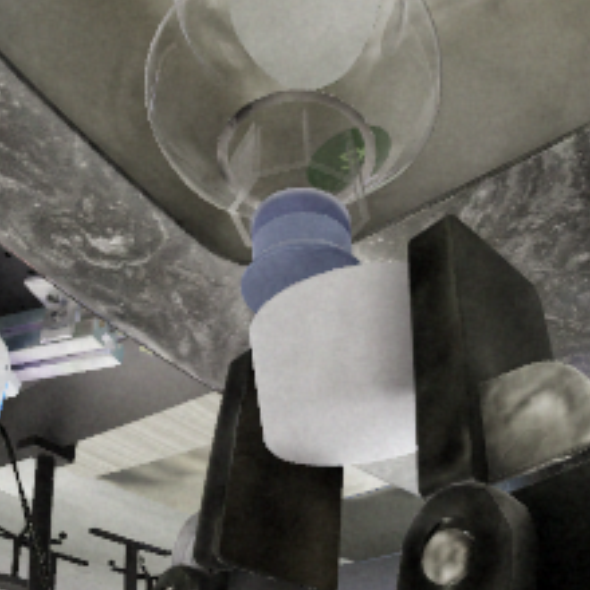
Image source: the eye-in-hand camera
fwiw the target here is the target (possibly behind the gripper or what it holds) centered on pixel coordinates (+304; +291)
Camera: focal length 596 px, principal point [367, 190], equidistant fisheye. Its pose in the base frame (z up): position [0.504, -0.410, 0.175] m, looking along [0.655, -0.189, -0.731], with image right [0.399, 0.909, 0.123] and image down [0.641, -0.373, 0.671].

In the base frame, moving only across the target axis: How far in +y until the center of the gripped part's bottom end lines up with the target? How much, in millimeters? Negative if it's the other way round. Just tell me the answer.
-8
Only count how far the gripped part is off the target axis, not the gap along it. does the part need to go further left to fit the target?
yes
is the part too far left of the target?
no
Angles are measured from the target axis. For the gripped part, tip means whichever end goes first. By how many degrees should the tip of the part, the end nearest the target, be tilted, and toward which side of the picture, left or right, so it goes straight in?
4.1° to the right
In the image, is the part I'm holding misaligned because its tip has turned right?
No
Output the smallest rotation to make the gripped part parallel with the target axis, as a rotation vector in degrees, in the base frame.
[1, -9, 0]
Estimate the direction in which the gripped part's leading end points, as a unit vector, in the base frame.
[-0.15, -0.01, -0.99]
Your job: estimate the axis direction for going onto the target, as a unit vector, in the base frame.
[0.00, 0.00, -1.00]
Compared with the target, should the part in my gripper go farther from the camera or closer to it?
It should go farther from the camera.
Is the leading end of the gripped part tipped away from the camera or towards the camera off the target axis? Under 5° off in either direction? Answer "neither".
Towards
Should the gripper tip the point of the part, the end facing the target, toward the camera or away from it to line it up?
Away from it
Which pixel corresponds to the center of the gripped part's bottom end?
[357, 322]
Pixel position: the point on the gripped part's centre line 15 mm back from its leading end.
[378, 416]
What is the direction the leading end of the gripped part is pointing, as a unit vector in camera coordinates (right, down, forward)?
[-0.19, -0.75, 0.63]
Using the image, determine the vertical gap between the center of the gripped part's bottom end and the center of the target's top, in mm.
9 mm
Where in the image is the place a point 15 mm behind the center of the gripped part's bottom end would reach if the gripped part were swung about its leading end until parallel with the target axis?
[370, 412]
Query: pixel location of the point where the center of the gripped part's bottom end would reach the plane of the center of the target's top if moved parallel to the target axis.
[351, 276]
